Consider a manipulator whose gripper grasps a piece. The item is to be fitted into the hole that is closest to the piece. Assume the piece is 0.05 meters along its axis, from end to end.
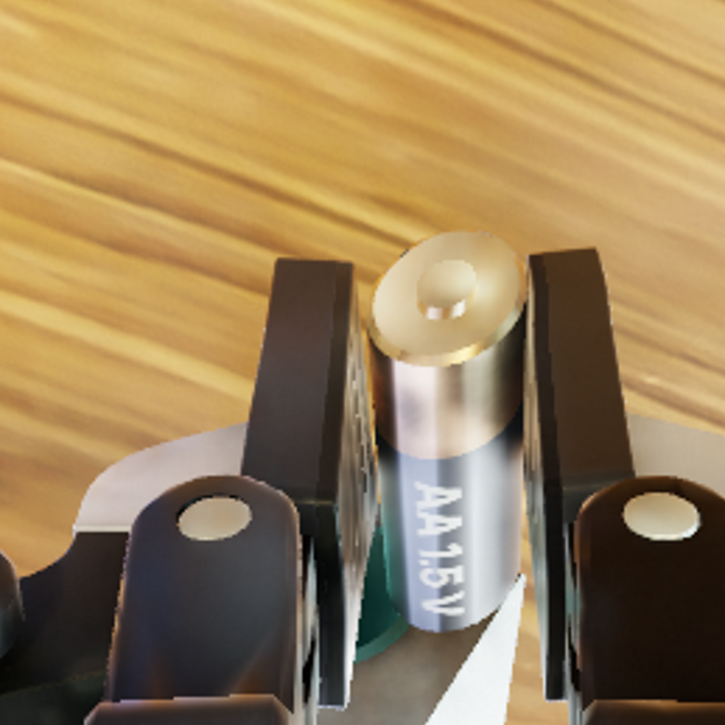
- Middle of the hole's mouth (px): (339, 595)
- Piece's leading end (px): (453, 577)
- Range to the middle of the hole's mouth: 19.6 cm
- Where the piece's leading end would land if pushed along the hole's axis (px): (451, 591)
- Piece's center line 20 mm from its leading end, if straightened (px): (464, 463)

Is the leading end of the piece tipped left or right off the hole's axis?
Right

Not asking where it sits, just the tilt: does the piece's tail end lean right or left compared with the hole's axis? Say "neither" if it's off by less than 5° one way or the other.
neither

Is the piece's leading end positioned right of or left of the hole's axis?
Right

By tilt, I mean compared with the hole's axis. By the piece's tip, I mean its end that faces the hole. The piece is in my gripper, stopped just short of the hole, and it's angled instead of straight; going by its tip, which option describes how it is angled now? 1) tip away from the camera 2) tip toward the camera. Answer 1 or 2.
1

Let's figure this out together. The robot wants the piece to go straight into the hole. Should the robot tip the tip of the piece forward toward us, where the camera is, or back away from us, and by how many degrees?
Forward toward us, 4 degrees.

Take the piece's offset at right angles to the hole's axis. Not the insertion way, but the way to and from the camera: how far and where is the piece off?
1 mm too far from the camera
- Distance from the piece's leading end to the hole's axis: 12 mm
